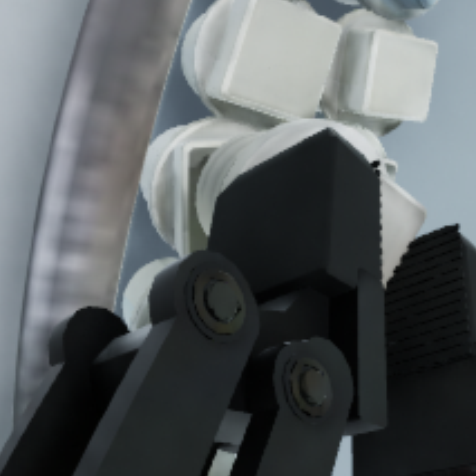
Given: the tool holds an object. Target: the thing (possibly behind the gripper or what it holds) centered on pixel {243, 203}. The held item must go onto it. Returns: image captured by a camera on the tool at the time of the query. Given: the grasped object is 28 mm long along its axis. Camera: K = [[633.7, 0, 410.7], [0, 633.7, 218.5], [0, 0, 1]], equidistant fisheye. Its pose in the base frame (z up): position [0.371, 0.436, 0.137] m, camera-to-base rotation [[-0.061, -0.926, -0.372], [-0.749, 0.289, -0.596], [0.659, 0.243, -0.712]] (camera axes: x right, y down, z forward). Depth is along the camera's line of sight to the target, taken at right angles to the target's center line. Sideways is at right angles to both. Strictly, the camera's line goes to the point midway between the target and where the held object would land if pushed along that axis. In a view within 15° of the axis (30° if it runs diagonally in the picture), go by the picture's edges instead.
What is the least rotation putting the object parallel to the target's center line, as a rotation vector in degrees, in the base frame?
[0, 0, 0]
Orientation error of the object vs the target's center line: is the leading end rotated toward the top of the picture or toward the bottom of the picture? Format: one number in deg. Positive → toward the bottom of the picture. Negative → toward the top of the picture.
0
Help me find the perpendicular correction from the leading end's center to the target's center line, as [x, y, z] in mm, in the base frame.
[-3.1, -0.6, 0.0]
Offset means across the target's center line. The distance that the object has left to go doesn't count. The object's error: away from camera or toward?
Toward the camera.
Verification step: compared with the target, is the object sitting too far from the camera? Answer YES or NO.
NO
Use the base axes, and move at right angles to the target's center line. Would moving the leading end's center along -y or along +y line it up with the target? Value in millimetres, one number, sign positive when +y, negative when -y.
-1
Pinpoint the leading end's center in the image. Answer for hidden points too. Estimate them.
x=250, y=192
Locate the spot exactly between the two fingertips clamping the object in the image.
x=366, y=197
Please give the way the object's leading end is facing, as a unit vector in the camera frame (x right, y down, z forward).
[-0.66, -0.24, 0.71]
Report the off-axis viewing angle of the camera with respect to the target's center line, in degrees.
30°
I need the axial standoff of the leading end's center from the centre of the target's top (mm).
5 mm
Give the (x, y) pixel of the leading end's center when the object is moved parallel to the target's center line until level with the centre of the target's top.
x=236, y=186
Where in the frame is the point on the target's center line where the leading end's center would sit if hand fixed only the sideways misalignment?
x=256, y=210
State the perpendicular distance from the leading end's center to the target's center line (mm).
3 mm
